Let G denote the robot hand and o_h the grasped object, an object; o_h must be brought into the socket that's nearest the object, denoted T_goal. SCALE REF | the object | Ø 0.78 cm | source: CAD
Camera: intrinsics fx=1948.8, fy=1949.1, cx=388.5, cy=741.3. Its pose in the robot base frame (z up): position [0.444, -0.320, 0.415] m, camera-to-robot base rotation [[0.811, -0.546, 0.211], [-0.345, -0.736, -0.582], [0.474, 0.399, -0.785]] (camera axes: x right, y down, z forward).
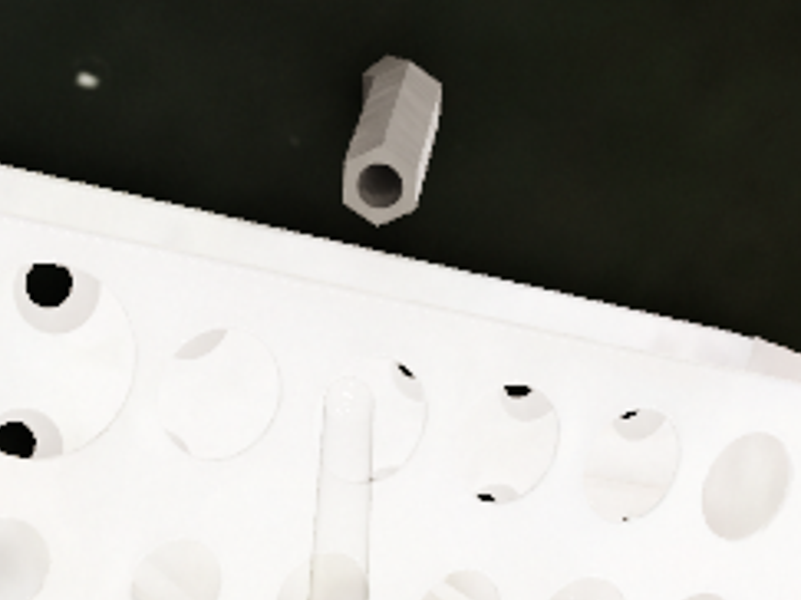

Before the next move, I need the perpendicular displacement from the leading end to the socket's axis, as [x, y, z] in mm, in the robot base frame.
[-0.4, 7.4, -0.9]
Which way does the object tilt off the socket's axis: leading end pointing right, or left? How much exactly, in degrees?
Left, 5°
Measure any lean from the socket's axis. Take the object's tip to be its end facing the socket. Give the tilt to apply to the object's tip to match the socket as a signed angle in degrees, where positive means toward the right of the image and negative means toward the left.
+5°
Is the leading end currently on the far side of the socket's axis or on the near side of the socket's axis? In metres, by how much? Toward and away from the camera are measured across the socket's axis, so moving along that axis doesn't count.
Far side, 0.0055 m
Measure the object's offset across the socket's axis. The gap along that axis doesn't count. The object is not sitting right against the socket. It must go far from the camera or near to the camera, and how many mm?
Near to the camera, by 5.5 mm.
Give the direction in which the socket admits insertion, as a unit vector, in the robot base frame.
[0.58, -0.07, -0.81]
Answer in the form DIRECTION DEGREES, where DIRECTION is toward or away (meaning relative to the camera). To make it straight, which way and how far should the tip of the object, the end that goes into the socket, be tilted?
toward 2
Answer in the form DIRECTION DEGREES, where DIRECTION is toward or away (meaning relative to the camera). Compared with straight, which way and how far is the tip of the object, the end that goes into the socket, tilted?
away 2
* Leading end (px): [349, 392]
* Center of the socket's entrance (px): [379, 186]
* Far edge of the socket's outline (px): [373, 207]
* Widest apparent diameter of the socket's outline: 47 px
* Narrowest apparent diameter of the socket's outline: 45 px
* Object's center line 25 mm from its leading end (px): [345, 468]
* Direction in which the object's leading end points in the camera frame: [0.01, -0.58, 0.81]
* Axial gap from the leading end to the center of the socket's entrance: 0.0705 m
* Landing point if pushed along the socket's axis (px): [397, 221]
